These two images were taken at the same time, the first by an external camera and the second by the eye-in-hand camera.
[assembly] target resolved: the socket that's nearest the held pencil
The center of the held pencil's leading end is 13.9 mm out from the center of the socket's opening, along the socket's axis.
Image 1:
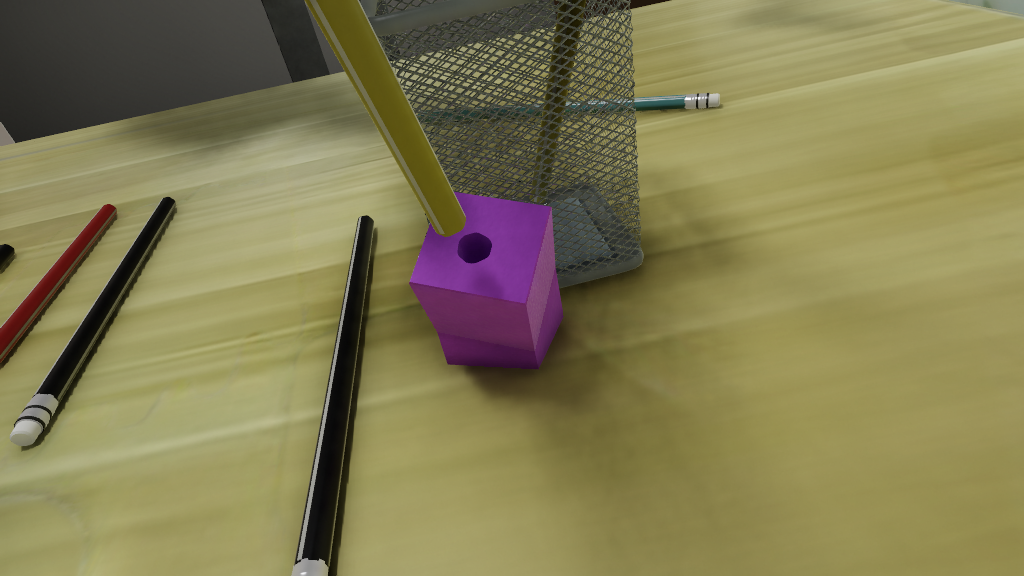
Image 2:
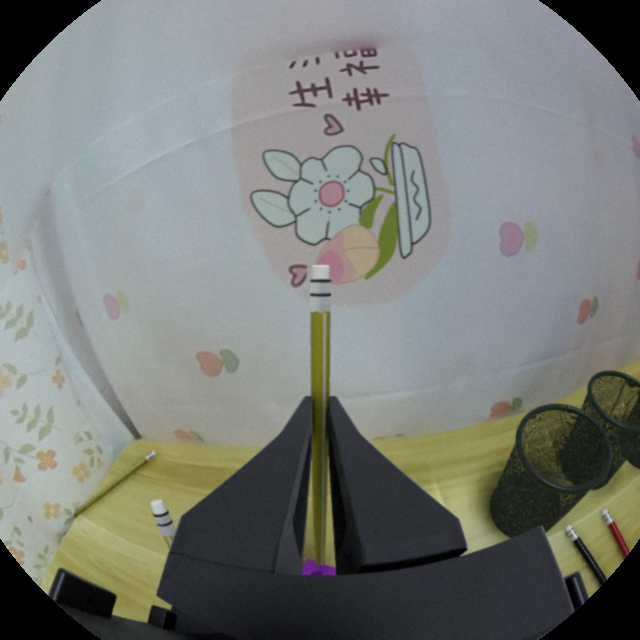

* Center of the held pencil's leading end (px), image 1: [450, 224]
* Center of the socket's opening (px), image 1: [474, 247]
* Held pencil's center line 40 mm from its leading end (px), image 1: [368, 69]
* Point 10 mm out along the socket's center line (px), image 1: [467, 226]
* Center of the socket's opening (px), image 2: [316, 574]
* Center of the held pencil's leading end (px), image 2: [319, 561]
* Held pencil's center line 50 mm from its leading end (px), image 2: [319, 521]
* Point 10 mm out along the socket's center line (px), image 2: [315, 566]
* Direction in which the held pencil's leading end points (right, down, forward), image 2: [0.00, 0.99, 0.15]
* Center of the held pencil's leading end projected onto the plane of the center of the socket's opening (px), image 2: [321, 573]
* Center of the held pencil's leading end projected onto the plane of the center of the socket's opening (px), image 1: [461, 254]
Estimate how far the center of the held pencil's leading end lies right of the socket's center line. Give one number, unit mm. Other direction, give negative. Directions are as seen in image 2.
3.5
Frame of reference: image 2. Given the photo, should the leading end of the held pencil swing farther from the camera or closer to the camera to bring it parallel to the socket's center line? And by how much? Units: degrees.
Closer, 16°
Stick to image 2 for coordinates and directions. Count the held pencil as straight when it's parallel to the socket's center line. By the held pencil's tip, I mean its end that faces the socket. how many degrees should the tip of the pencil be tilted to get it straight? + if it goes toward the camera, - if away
+16°
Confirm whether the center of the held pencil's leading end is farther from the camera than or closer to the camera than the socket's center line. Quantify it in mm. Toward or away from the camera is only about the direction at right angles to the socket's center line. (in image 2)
0.0 mm
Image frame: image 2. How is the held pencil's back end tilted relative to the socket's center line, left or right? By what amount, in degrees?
Right, 4°
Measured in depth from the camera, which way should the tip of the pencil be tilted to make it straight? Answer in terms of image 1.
Away from the camera
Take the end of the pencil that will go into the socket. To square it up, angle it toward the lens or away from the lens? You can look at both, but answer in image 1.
Away from the lens
